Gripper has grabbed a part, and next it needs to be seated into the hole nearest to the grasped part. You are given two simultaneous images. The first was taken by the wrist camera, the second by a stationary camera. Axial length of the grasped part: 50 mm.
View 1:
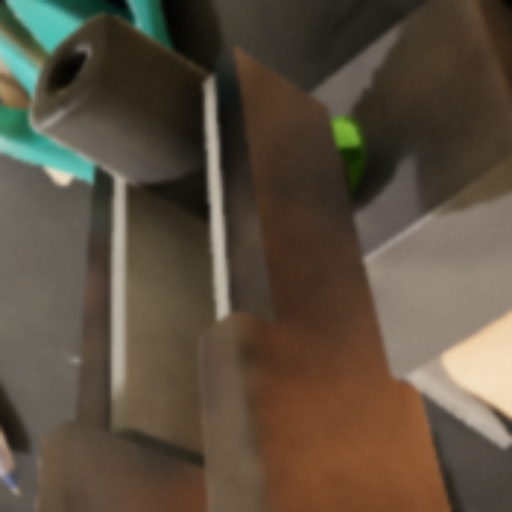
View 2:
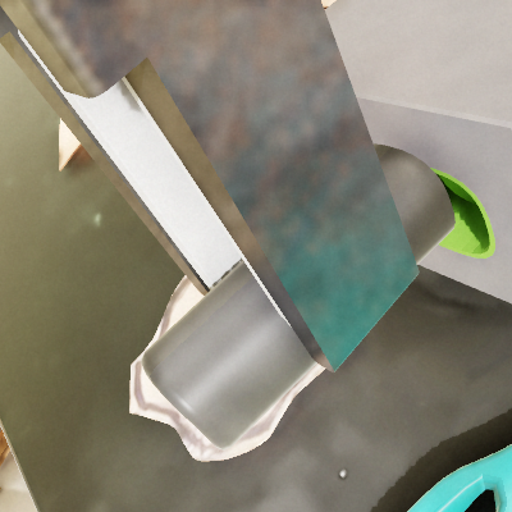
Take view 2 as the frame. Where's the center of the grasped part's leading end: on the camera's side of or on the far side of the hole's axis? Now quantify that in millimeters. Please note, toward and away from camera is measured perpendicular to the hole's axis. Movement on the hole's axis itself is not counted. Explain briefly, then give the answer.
View 2: leading end at [408, 186], hole at [438, 210]
View 1: leading end at [307, 207], hole at [316, 177]
Let g be the gap along the axis, d the offset away from view 2's camera, and s the offset to the right in view 2
s ≈ -6.2 mm
In view 2 it looks 0.4 mm out along the axis: 0.88 g + 0.47 d + 0.01 s = 0.4
In view 1 it looks 4.9 mm across the axis (down is positive): -0.98 d + 0.19 s = 4.9
Solving: g = 3.8 mm, d = -6.2 mm
=> 6.2 mm to the camera's side

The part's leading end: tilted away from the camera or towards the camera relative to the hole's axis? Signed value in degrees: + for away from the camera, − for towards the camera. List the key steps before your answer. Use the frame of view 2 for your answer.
Leading end at [408, 186]
30 mm back along its center line: [276, 314]
If it were straight, that would be at [279, 318]
The difference has a component of 0.8 px towards the camera
At about 1.49 px/mm, that's 0.8 / 1.49 = 0.5 mm
Its tail end leans asin(0.5 / 30) = 1° that way, so its leading end points away from the camera
=> 1

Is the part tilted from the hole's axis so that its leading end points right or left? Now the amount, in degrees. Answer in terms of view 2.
1 deg right

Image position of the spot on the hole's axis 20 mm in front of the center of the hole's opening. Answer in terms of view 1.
[231, 123]

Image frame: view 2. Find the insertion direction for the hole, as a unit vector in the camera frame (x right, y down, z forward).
[0.68, -0.68, 0.28]

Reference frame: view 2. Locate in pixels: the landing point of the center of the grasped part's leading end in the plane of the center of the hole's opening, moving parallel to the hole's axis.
[423, 171]

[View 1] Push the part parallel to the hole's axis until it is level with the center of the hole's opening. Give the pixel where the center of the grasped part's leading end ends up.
[323, 216]

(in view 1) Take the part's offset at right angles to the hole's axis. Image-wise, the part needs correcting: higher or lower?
Higher
